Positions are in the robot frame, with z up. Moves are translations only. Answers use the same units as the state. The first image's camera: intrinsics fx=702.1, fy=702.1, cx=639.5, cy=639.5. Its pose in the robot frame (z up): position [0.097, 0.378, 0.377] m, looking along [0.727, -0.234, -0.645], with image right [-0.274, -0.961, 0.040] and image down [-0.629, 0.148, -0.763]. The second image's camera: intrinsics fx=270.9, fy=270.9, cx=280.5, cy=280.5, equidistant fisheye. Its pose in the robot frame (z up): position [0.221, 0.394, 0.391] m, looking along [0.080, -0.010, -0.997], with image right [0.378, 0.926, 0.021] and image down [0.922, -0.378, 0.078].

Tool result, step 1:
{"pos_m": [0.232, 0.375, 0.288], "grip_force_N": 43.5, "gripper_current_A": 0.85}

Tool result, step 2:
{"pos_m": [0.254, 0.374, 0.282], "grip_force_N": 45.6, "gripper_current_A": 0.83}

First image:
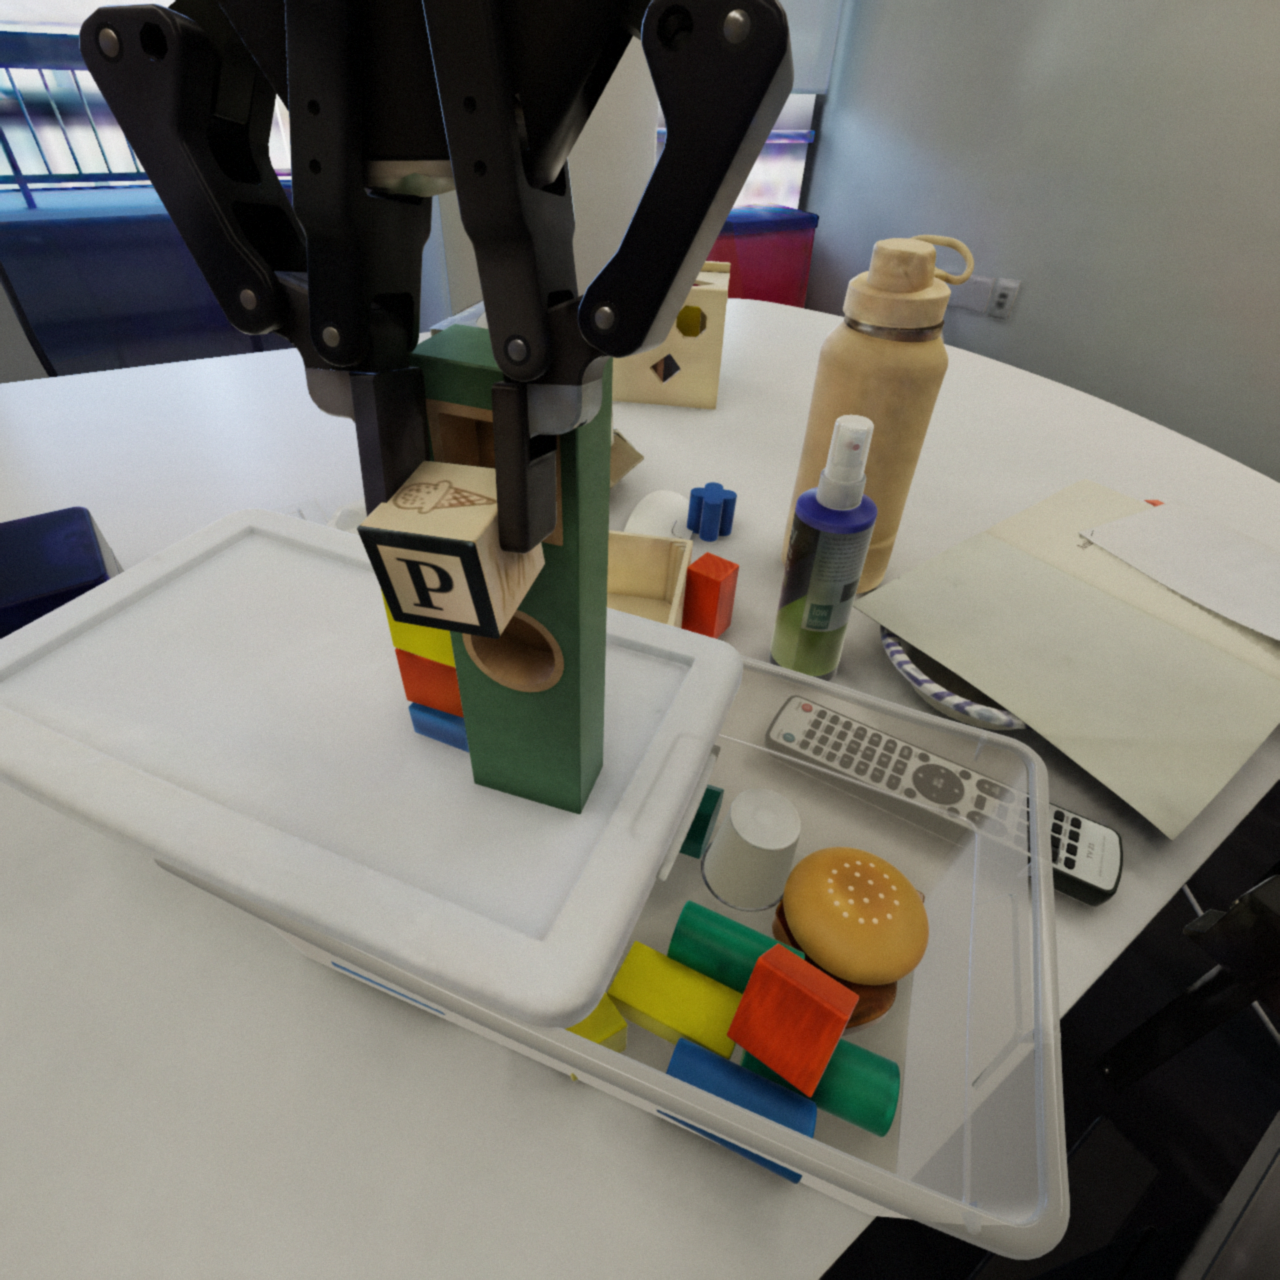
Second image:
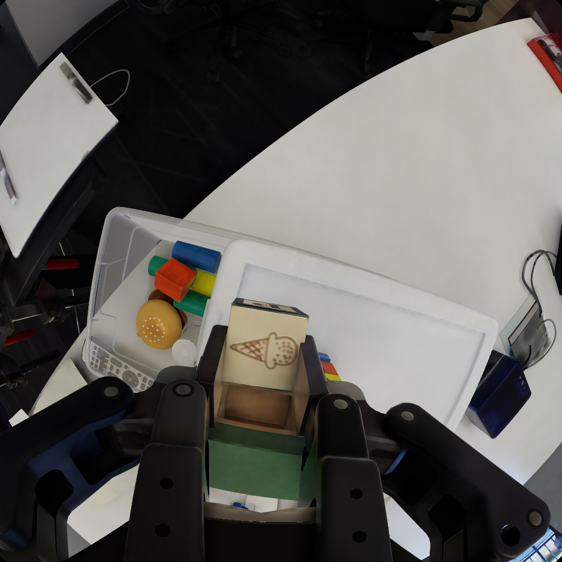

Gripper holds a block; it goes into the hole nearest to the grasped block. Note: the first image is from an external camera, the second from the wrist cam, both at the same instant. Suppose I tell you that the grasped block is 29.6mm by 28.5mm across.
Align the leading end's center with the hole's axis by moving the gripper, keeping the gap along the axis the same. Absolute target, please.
[0.256, 0.377, 0.286]
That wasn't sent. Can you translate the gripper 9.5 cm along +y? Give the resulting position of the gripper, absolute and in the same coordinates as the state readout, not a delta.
[0.254, 0.469, 0.282]
